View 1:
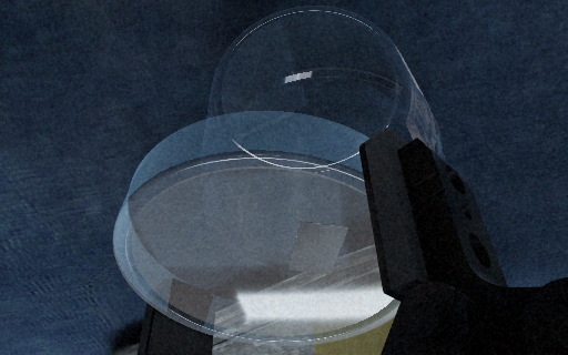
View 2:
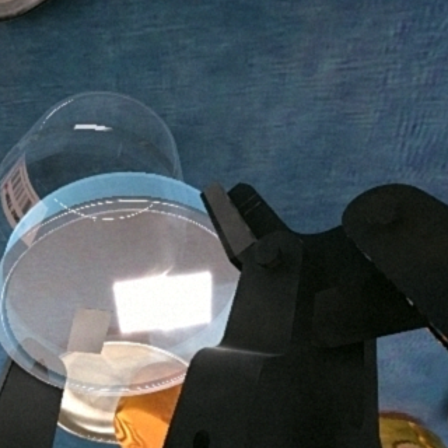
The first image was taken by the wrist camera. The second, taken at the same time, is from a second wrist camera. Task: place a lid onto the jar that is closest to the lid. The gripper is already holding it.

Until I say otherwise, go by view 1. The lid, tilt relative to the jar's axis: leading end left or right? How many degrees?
6 degrees right
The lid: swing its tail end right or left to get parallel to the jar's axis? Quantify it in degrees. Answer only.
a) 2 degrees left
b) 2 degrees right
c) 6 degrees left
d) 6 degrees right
d
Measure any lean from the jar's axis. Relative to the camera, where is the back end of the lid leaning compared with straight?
Away from the camera
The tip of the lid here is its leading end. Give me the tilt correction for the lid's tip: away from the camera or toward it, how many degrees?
Away from the camera, 2°
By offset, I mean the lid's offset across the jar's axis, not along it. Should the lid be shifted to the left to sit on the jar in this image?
No
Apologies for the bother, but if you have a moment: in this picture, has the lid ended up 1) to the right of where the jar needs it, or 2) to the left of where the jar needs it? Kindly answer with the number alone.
2
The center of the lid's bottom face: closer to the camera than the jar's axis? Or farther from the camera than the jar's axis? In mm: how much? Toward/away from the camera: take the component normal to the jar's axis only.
6.2 mm closer
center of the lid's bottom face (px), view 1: (274, 230)
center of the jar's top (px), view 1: (326, 203)
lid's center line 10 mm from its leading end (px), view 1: (271, 258)
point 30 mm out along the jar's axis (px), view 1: (339, 280)
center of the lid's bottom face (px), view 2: (125, 278)
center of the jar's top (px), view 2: (84, 237)
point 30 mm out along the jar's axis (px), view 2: (66, 301)
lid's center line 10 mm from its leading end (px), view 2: (126, 300)
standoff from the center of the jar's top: 14.7 mm
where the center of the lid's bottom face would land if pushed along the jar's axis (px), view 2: (127, 249)
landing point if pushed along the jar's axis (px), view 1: (272, 195)
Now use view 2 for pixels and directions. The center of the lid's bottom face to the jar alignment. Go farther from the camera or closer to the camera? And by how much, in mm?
2.8 mm closer
